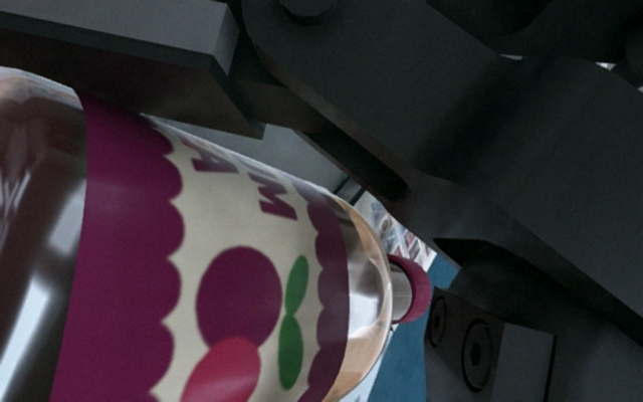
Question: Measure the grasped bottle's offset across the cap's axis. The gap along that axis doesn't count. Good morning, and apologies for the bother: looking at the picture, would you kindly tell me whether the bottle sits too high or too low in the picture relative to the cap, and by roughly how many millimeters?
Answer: Too low, by 1.7 mm

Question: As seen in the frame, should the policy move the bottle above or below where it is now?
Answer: Above

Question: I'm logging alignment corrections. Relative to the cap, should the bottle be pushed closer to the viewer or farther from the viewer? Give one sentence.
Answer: It should be pushed farther from the viewer.

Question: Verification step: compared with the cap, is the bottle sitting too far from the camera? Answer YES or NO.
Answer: NO

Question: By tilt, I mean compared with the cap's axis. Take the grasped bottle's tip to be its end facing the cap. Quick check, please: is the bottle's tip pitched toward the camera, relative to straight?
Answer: No

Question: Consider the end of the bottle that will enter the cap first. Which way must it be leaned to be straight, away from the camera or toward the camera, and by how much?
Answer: Toward the camera, 2°
